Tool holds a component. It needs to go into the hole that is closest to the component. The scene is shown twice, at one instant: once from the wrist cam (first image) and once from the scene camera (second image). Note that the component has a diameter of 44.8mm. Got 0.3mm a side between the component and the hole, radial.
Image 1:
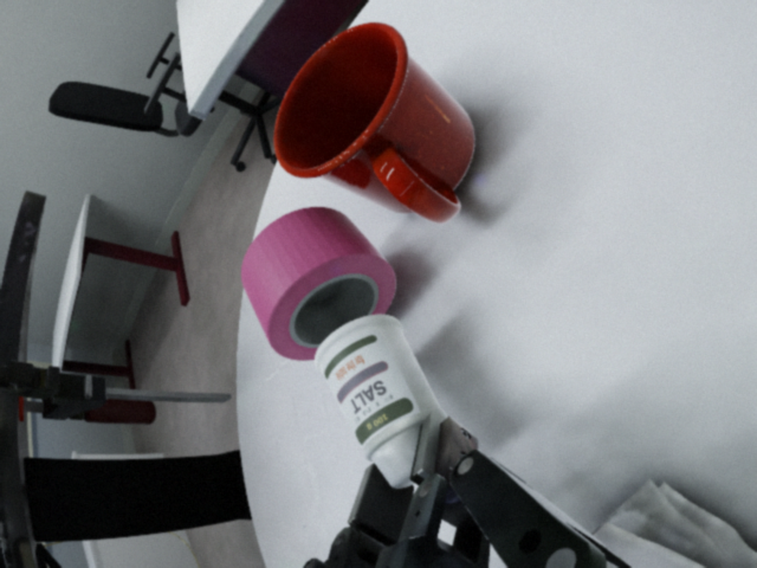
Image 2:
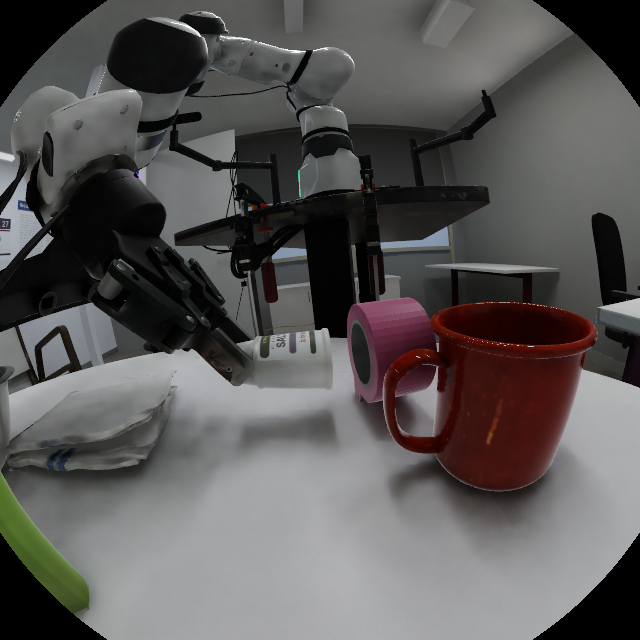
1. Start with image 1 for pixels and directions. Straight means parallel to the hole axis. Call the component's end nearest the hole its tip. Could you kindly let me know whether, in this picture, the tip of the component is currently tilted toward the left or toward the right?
The tip is tilted toward the right.

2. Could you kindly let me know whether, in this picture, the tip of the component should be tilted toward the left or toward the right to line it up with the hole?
The tip should be tilted toward the left.
